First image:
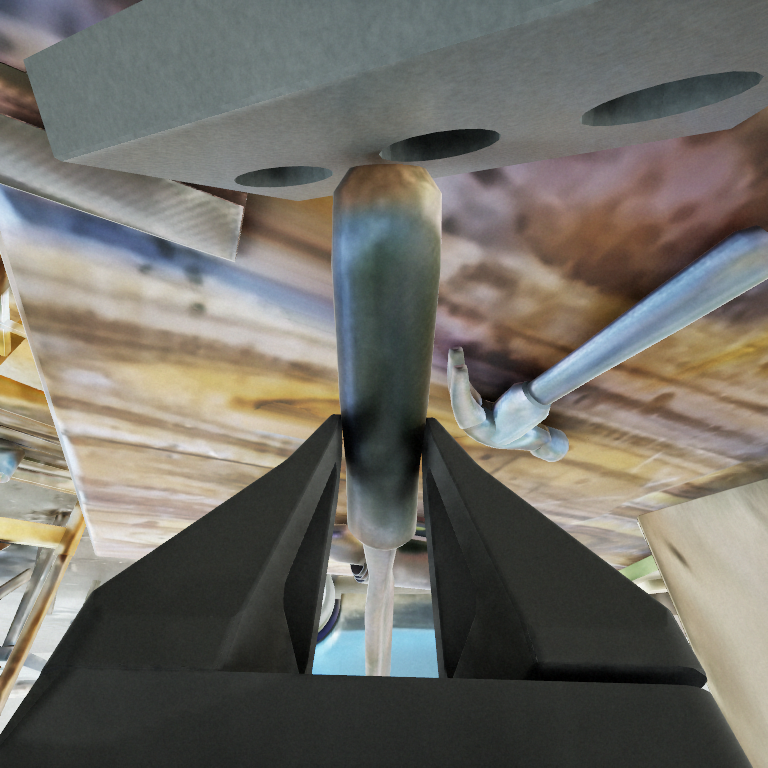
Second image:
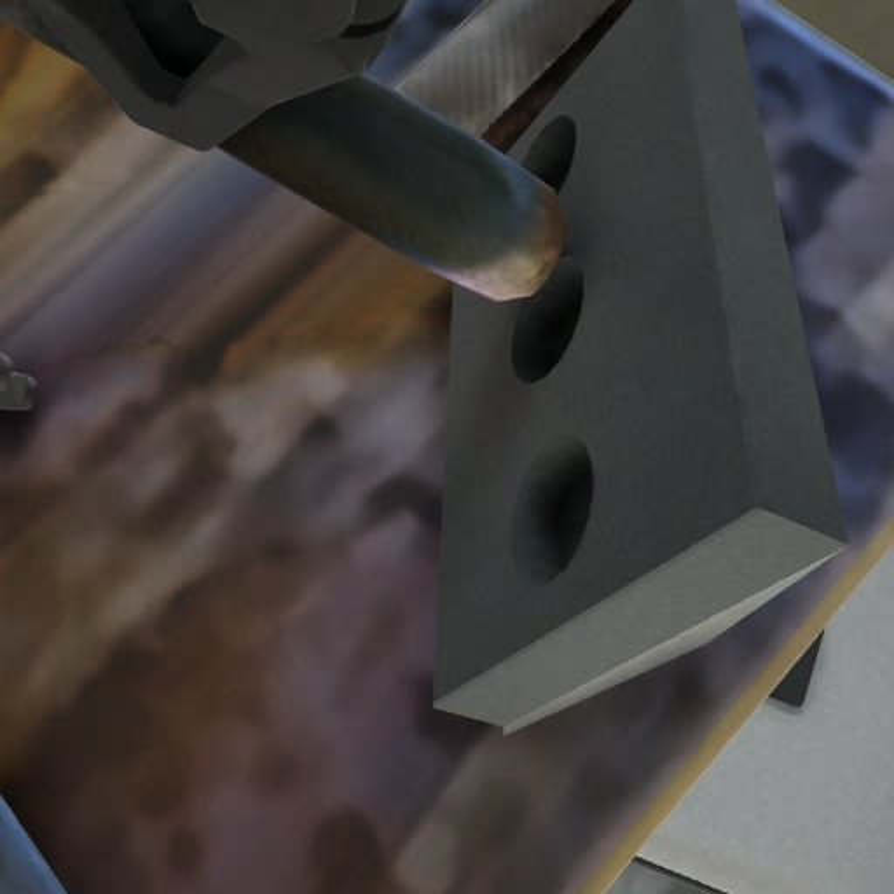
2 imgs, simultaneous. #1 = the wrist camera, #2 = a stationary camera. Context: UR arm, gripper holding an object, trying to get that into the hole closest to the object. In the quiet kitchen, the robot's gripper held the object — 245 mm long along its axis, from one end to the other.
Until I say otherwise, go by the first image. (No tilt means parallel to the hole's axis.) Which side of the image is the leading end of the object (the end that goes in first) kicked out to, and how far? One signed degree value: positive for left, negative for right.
-6.0°
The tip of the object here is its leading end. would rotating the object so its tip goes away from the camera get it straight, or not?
yes
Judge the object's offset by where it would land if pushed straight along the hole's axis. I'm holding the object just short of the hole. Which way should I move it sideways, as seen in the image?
Right.
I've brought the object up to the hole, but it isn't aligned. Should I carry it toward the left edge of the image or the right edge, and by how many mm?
The right edge, 12 mm
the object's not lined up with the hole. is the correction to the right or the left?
to the right
